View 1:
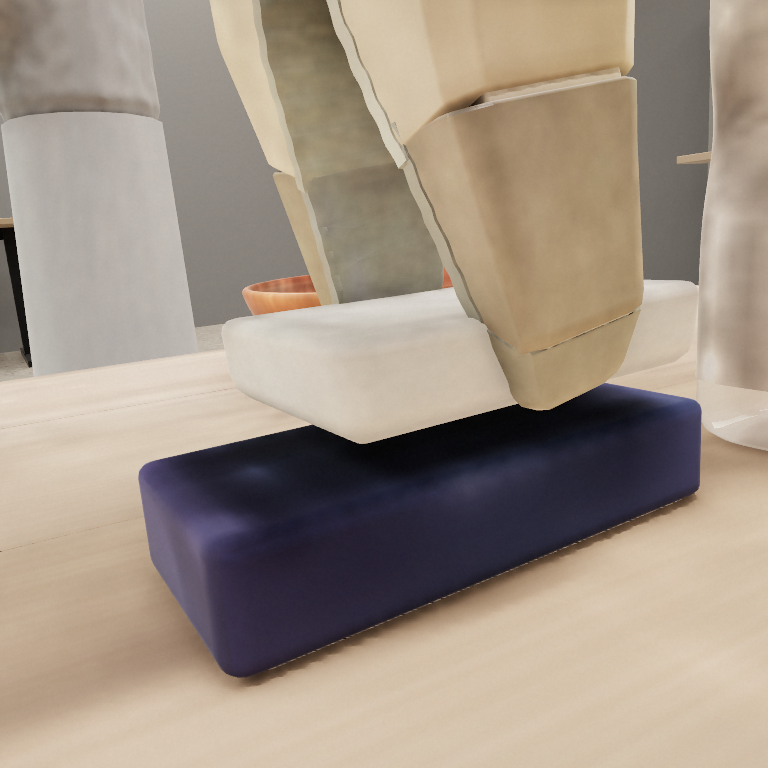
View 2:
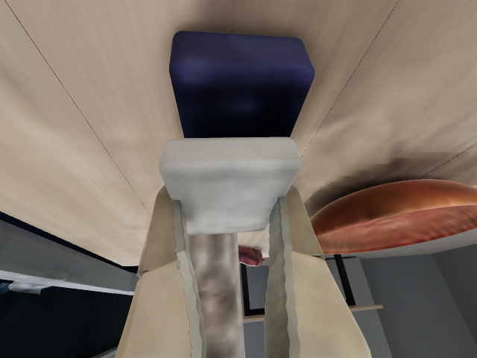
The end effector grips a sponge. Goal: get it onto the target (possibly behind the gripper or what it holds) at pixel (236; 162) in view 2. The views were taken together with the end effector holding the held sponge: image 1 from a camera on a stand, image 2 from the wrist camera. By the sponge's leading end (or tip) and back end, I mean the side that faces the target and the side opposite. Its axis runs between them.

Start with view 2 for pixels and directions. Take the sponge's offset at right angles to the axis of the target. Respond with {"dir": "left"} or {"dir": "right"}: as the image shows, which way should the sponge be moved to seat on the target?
{"dir": "right"}

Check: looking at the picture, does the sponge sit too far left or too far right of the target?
Too far left

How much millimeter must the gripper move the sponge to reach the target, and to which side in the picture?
5.8 mm to the right

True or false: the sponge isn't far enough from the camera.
False

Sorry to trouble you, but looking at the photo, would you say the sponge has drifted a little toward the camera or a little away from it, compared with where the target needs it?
away

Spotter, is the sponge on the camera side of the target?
No
